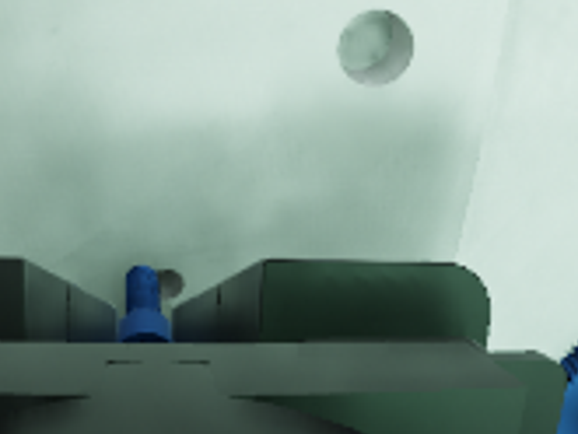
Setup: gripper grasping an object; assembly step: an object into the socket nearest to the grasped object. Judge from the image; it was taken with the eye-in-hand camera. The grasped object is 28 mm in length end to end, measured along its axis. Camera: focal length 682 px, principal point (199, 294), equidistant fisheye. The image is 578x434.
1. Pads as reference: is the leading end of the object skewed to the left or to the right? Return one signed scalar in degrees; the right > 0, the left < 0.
-2

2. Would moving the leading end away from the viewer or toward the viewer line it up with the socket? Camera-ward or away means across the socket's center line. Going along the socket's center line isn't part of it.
Away

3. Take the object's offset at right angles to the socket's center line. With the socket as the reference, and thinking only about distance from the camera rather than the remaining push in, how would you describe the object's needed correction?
Further from the camera

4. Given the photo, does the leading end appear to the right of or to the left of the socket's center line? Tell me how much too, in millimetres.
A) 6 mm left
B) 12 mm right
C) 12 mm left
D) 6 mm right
A

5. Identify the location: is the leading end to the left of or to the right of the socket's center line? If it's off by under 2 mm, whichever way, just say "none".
Left
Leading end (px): (141, 278)
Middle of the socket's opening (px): (165, 285)
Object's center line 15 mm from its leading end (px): (143, 317)
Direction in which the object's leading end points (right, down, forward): [-0.09, -0.58, 0.81]
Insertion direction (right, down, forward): [-0.09, -0.57, 0.82]
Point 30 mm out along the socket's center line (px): (173, 366)
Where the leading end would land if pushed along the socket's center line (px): (141, 275)
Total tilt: 1°
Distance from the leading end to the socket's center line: 6 mm
